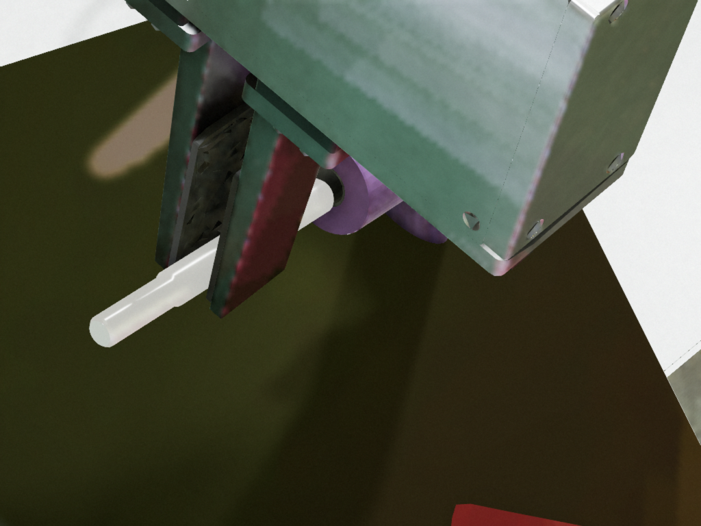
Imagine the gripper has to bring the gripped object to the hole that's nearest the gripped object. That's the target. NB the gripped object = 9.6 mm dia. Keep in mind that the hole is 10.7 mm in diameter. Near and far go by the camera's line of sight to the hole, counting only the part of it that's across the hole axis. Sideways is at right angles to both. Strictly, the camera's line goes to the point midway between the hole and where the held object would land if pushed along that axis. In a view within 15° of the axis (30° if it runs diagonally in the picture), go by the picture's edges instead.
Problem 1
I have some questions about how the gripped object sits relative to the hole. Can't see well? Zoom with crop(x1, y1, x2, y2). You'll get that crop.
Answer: crop(280, 150, 380, 250)
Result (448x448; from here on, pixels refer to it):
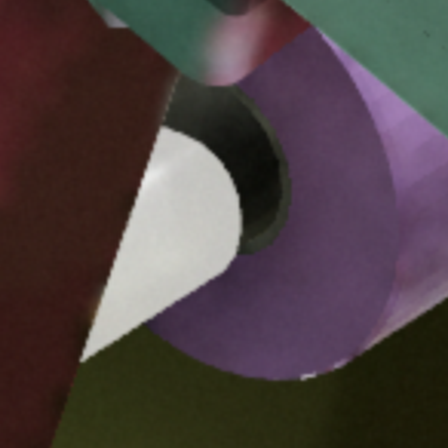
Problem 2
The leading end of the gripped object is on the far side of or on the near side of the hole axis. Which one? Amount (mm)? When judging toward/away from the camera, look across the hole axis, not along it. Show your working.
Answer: Leading end at (188, 194), hole at (209, 159)
Gap along the axis ≈ 1.5 mm
Pushed straight in, it lands at (205, 183)
Its miss has a component of 16.5 px to the far side
Scale that way ≈ 11.67 px/mm
Offset = 16.5 / 11.67 = 1.4 mm
So: Far side, 1.4 mm
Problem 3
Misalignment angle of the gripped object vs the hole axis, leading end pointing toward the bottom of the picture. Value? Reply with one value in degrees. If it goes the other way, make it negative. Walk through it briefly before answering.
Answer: Leading end at (188, 194)
10 mm back along its center line: (78, 263)
If it were straight, that would be at (78, 264)
The difference has a component of 0.4 px toward the top of the picture
At about 17.55 px/mm, that's 0.4 / 17.55 = 0.0 mm
Its tail end leans asin(0.0 / 10) = 0° that way
So: 0
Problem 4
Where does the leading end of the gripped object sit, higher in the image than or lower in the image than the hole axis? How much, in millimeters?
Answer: Lower, 1.1 mm
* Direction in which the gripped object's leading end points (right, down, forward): [0.62, -0.41, 0.67]
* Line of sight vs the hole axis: 48°
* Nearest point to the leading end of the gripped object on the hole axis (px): (192, 170)
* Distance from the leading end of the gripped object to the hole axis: 1.8 mm
